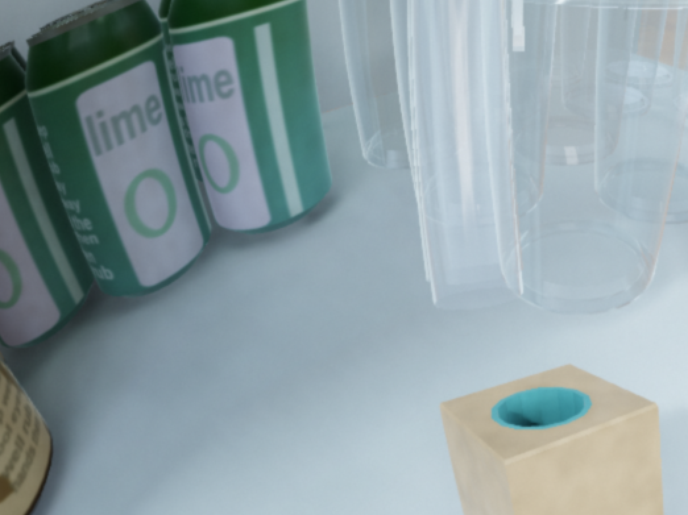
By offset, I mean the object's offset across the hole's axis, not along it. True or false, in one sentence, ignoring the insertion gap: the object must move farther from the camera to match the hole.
True, it must move farther from the camera.
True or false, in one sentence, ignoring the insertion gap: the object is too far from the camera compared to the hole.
False, it is not too far from the camera.
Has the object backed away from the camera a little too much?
No
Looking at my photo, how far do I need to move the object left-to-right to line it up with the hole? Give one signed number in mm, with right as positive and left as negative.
+6 mm
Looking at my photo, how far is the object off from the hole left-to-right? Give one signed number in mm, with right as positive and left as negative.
-6 mm
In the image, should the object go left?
No
